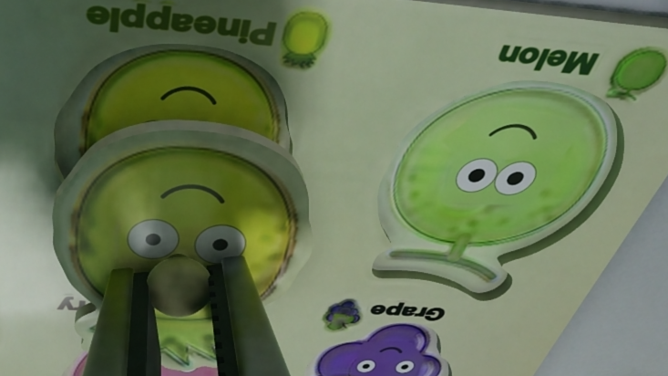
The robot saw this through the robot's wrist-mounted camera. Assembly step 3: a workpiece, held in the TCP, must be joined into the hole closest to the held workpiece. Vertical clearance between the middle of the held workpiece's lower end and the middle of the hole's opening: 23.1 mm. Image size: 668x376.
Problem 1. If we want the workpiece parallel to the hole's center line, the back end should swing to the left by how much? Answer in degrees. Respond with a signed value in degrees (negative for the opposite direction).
-3

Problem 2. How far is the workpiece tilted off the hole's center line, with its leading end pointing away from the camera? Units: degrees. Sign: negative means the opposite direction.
-1

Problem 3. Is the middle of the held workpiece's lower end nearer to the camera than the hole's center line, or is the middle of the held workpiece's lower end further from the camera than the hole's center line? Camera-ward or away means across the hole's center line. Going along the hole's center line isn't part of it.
further

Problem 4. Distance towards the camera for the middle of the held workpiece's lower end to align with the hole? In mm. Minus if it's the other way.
2

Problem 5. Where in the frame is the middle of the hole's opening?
(169, 182)

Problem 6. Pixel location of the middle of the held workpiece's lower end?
(180, 256)

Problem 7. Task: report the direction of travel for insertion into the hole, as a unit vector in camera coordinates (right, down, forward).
[-0.06, -0.66, 0.75]

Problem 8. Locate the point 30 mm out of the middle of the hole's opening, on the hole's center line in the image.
(180, 271)

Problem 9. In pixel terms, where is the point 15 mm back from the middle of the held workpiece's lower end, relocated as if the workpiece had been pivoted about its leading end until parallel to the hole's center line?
(186, 308)

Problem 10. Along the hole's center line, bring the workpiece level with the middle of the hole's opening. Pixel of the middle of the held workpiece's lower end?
(171, 190)
